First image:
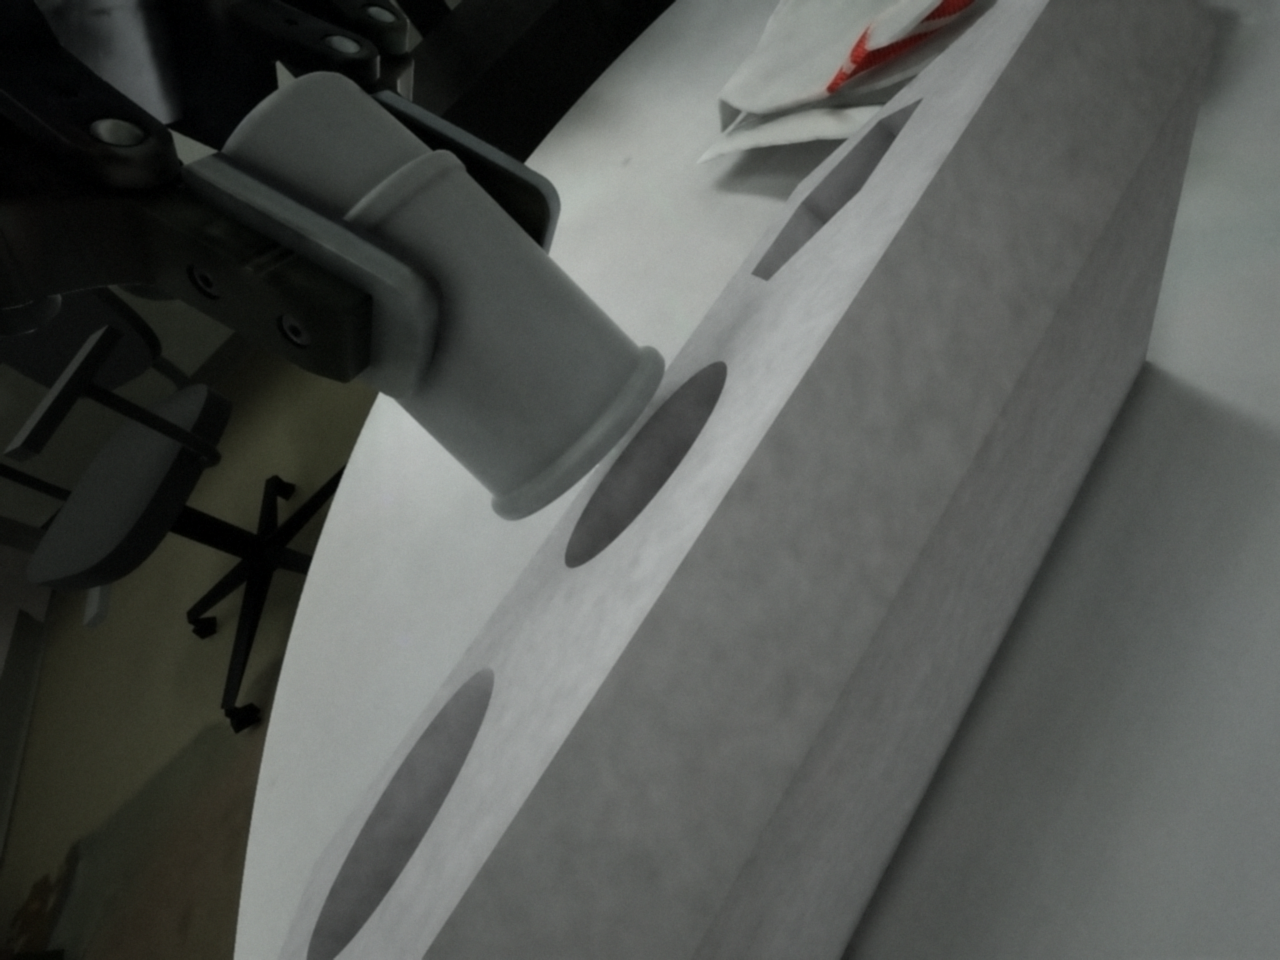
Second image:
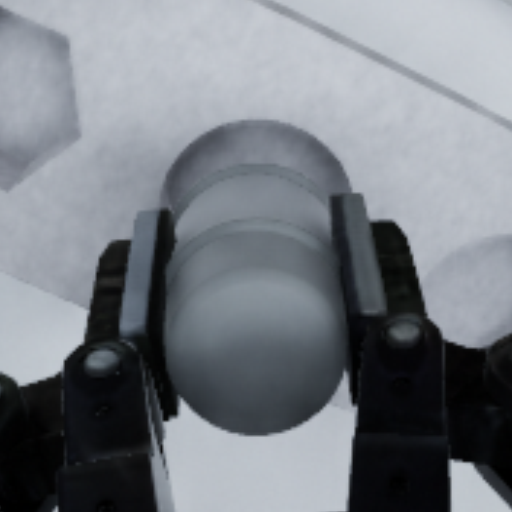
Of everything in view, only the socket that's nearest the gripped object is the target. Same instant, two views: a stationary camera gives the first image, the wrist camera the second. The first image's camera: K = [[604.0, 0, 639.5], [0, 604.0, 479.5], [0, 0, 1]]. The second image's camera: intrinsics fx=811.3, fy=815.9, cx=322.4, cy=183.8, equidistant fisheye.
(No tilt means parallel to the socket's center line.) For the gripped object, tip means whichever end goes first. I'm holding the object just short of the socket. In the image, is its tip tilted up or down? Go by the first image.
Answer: Down

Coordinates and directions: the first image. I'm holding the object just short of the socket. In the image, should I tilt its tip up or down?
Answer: Up

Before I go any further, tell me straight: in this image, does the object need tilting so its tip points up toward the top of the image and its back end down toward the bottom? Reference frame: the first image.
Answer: Yes

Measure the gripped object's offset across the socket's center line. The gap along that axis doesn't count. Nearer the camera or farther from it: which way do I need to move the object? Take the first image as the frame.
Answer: Nearer the camera.

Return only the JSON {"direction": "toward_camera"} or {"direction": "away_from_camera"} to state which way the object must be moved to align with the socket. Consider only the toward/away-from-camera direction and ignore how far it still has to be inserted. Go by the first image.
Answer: {"direction": "toward_camera"}

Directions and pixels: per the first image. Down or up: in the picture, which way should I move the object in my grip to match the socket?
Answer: up

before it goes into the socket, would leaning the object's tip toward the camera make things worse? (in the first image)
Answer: no

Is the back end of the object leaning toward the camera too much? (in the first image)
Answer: Yes
